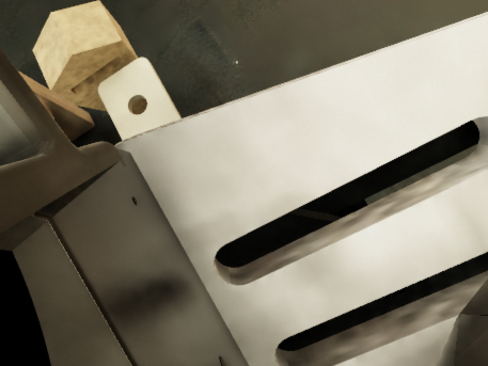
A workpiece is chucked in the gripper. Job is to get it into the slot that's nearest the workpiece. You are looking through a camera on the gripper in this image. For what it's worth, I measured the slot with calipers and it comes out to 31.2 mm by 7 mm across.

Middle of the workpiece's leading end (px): x=121, y=71
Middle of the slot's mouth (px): x=96, y=75
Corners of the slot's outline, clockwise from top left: x=69, y=89, x=118, y=55, x=124, y=61, x=76, y=94
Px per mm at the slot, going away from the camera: 1.1
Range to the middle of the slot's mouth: 19.2 cm
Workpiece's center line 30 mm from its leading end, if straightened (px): x=146, y=118
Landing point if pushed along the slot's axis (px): x=117, y=64
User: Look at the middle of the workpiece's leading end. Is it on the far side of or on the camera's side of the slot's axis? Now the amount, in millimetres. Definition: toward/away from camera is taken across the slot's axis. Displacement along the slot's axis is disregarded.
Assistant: Camera's side, 0.5 mm
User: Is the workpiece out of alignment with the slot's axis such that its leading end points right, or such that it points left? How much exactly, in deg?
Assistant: 0°
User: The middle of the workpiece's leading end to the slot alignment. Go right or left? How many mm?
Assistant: Left, 12.2 mm
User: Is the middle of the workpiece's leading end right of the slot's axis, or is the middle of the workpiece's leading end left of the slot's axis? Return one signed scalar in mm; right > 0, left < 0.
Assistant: 12.2
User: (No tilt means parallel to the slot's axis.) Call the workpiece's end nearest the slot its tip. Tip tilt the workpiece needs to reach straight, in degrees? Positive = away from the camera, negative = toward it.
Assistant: +4°
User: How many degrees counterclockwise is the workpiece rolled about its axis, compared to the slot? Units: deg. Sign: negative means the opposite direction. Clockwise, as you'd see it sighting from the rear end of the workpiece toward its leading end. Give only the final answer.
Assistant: -1
